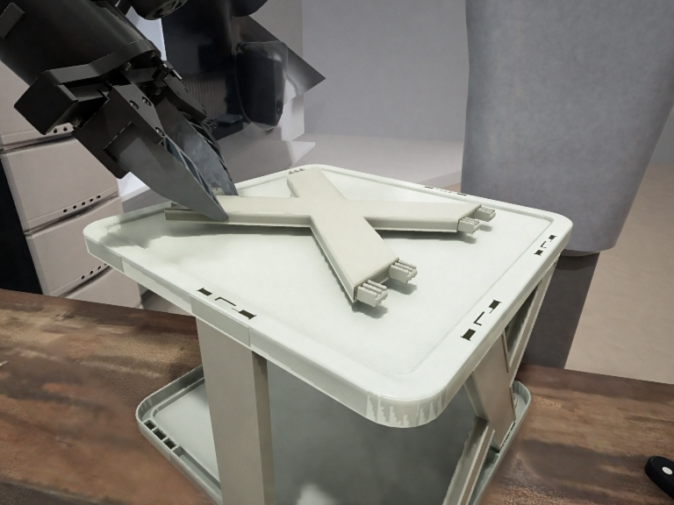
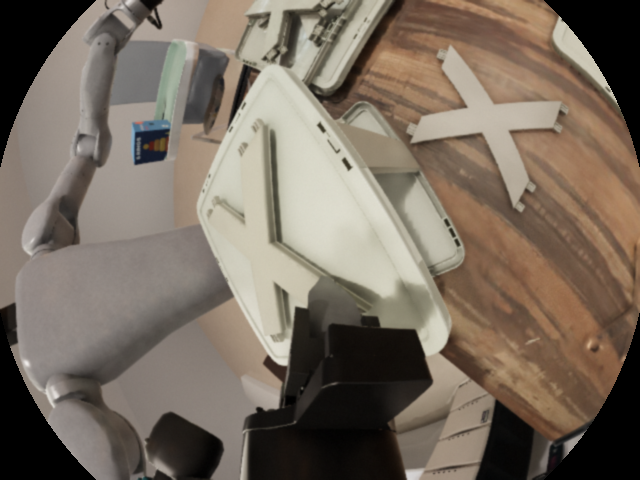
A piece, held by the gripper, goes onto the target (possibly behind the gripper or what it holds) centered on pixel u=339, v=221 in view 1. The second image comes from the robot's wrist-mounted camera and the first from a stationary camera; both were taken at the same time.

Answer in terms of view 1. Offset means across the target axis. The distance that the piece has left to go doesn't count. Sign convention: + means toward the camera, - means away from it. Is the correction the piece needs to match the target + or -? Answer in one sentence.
The correction is -.

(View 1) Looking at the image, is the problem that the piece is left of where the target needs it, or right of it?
It's left of it.

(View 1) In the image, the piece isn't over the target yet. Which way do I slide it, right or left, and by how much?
Right, 7 mm
